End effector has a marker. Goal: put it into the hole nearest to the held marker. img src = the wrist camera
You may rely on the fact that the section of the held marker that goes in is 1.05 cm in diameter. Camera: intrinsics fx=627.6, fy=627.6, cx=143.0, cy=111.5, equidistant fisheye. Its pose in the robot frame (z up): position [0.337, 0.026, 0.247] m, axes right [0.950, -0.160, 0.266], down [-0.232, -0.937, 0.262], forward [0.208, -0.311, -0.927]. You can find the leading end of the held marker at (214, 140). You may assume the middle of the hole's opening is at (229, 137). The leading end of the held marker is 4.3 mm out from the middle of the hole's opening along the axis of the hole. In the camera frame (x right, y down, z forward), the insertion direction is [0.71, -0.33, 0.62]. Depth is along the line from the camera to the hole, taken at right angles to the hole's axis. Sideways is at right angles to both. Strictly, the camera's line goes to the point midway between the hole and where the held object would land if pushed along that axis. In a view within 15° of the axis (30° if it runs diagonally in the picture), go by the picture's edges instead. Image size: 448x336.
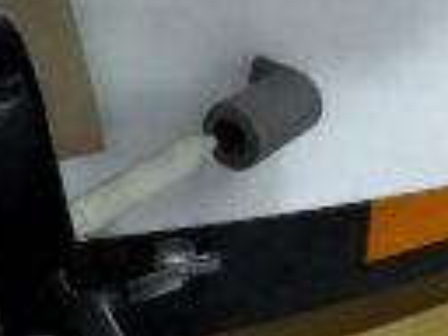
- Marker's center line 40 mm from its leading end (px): (111, 198)
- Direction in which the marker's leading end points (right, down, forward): [0.74, -0.36, 0.57]
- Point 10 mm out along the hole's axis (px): (208, 150)
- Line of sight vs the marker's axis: 51°
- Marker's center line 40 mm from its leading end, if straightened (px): (115, 194)
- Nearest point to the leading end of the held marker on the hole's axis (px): (221, 142)
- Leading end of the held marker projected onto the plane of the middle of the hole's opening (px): (223, 135)

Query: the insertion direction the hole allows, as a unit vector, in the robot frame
[0.88, 0.00, -0.47]

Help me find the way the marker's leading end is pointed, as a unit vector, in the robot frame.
[0.90, 0.04, -0.43]

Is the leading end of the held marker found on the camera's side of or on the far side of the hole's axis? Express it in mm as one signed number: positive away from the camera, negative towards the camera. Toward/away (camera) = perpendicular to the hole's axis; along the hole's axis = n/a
2.1

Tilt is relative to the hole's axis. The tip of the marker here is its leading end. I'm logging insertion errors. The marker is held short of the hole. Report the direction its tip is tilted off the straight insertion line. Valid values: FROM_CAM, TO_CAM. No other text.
TO_CAM

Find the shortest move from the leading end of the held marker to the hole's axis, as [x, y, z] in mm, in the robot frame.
[1.3, -0.4, 2.4]

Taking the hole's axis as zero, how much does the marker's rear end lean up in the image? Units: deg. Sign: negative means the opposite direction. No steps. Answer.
-1

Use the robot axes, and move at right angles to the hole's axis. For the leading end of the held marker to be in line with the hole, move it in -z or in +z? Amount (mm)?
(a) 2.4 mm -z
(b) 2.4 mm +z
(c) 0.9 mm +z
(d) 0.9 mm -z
b
